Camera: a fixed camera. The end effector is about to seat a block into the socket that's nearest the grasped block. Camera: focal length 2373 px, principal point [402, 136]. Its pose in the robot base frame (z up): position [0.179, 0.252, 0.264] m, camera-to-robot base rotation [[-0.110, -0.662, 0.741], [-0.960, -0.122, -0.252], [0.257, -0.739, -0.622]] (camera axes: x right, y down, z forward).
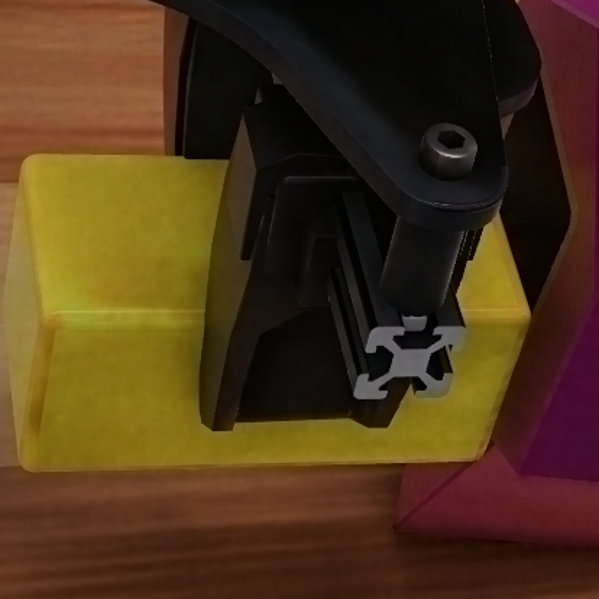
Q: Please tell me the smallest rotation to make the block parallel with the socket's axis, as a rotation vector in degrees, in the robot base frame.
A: [3, 0, -5]
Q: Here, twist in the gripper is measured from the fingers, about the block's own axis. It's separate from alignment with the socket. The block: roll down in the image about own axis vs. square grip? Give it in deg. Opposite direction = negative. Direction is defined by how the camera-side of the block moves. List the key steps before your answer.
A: Across its leading end, its midline runs from [462, 231] to [510, 393]
Square in the fingers, that would run from [461, 234] to [511, 390]
So it's rolled about 2° down in the image
Answer: 2
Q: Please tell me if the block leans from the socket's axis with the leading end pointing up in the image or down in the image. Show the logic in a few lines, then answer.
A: Leading end at [485, 309]
50 mm back along its center line: [103, 312]
If it were straight, that would be at [104, 268]
The difference has a component of 43.2 px down in the image
At about 8.04 px/mm, that's 43.2 / 8.04 = 5.4 mm
Its back end leans asin(5.4 / 50) = 6° that way, so its leading end points up in the image
Answer: Up
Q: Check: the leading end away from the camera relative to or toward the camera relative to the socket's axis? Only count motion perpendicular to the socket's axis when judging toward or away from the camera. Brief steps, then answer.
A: Leading end at [485, 309], socket at [519, 219]
Gap along the axis ≈ 3.7 mm
Pushed straight in, it lands at [512, 312]
Its miss has a component of 3.3 px toward the camera
Scale that way ≈ 2.32 px/mm
Offset = 3.3 / 2.32 = 1.4 mm
Answer: Toward
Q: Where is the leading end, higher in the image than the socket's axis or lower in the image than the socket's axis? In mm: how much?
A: Lower, 12.3 mm
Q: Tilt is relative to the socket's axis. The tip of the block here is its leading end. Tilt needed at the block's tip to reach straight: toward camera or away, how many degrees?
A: Toward, 2°
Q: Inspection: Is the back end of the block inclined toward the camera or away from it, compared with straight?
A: The back end is inclined 2° toward the camera.
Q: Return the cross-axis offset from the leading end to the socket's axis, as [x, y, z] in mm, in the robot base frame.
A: [9.4, 0.0, 8.0]
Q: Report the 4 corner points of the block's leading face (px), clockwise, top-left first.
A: [486, 154], [537, 316], [485, 465], [439, 304]
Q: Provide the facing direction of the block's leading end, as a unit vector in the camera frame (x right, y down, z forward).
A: [0.96, 0.01, 0.28]
